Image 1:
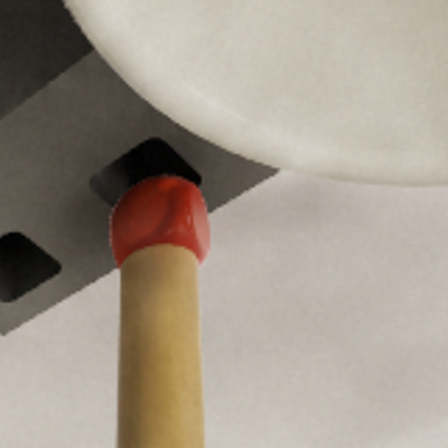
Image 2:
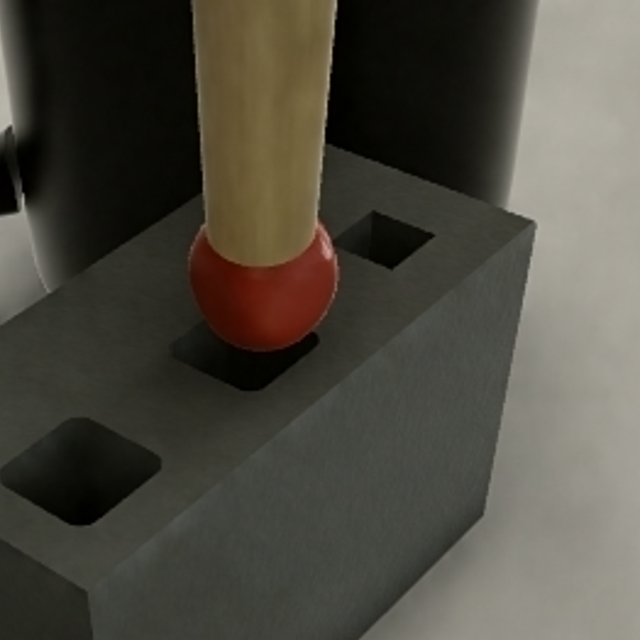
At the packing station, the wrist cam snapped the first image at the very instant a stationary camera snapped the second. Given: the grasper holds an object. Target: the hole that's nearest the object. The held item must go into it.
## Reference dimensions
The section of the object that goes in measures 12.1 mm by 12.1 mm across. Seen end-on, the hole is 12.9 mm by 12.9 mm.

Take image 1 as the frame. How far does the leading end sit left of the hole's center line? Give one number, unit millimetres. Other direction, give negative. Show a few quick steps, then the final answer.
Leading end at (160, 193), hole at (145, 182)
Gap along the axis ≈ 2.4 mm
Pushed straight in, it lands at (159, 180)
Its miss has a component of 14.4 px right
Scale that way ≈ 7.06 px/mm
Offset = 14.4 / 7.06 = 2.0 mm
So: -2.0
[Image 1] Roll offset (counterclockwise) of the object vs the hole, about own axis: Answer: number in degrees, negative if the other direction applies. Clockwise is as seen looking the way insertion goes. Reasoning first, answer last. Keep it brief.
Across its leading end, its midline runs from (122, 204) to (198, 180)
Matched to the hole, that would run from (127, 209) to (194, 175)
So it's rolled about 14° clockwise
So: -14
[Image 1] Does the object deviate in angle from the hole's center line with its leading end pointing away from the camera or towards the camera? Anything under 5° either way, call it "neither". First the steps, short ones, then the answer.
If it were straight, the object would be seen about 47° from end-on
It's seen about 55° from end-on
Its tail end leans 55 - 47 = 8° away from the camera, so its leading end points towards the camera
So: Towards
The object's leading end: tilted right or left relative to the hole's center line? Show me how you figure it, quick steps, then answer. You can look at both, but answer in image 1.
Leading end at (160, 193)
30 mm back along its center line: (161, 380)
If it were straight, that would be at (170, 362)
The difference has a component of 10.4 px left
At about 7.42 px/mm, that's 10.4 / 7.42 = 1.4 mm
Its tail end leans asin(1.4 / 30) = 3° that way, so its leading end points right
So: Right
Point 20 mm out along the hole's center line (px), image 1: (151, 291)
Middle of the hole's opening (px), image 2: (243, 344)
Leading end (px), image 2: (262, 321)
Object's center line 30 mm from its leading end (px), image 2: (265, 60)
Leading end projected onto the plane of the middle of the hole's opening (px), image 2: (261, 341)
